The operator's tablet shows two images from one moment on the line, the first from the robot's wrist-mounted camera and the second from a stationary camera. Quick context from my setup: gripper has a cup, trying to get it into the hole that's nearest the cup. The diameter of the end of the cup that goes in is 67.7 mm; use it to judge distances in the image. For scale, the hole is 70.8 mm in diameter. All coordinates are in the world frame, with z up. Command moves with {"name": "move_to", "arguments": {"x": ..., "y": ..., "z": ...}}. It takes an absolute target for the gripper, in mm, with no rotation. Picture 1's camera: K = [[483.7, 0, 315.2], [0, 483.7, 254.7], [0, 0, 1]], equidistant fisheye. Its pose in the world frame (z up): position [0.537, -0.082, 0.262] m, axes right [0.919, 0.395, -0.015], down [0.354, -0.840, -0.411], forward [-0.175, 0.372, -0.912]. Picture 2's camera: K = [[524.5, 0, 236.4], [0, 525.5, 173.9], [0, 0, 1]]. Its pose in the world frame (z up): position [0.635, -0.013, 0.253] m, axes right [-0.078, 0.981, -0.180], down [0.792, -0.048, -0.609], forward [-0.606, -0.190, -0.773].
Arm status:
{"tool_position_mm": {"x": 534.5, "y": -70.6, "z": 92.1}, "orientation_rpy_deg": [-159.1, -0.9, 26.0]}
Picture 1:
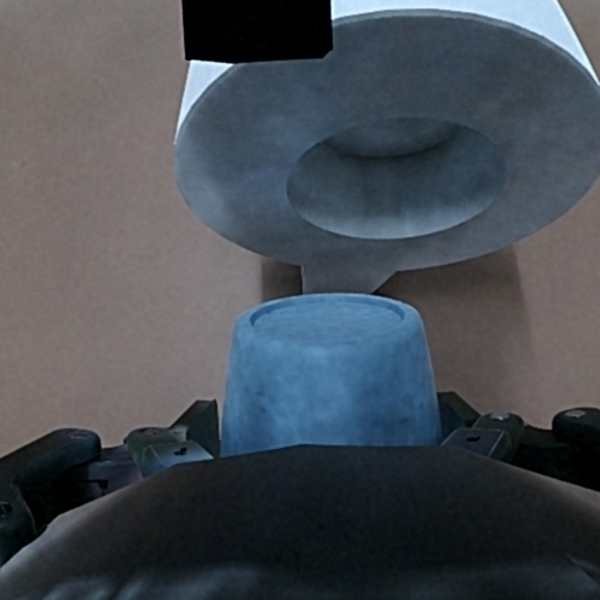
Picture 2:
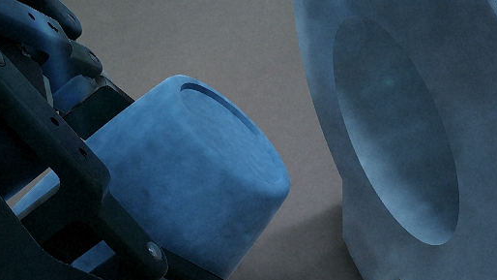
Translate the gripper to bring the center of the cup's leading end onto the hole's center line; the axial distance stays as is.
{"name": "move_to", "arguments": {"x": 556.0, "y": -61.0, "z": 92.4}}
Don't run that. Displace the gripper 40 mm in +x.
{"name": "move_to", "arguments": {"x": 574.5, "y": -70.6, "z": 92.1}}
